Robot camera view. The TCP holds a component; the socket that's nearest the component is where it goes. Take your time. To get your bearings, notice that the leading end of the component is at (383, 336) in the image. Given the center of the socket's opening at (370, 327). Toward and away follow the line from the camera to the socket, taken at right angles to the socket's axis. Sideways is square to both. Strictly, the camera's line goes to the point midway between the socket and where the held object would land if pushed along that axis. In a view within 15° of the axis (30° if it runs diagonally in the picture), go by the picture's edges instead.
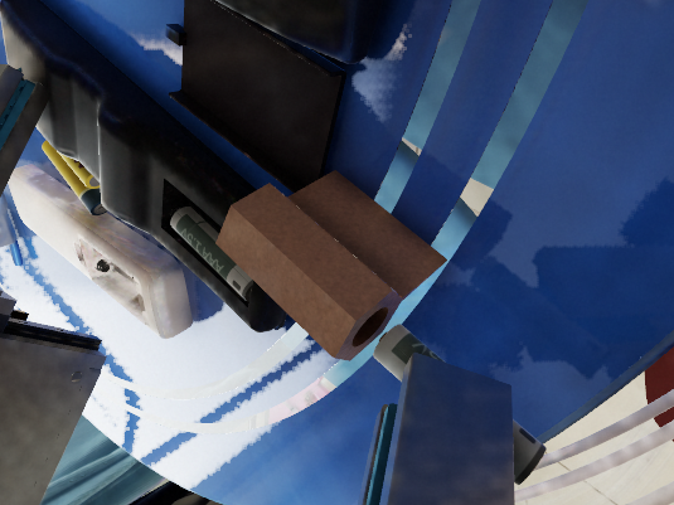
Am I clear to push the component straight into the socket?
Not yet. Move the component 0.74 cm nearer to the camera. Then guide it straight in.
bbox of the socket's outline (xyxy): [351, 307, 388, 346]
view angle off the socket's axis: 74°
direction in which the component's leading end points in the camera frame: [-0.75, -0.59, 0.31]
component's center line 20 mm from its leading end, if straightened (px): (445, 393)
